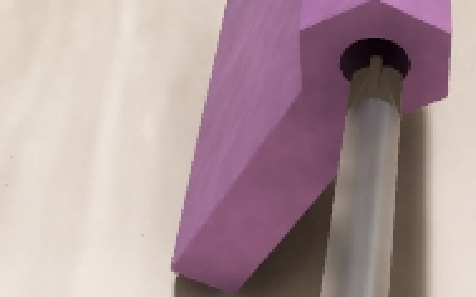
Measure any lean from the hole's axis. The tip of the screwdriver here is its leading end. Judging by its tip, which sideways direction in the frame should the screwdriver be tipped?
Left
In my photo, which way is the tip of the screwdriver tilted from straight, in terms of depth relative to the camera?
Away from the camera
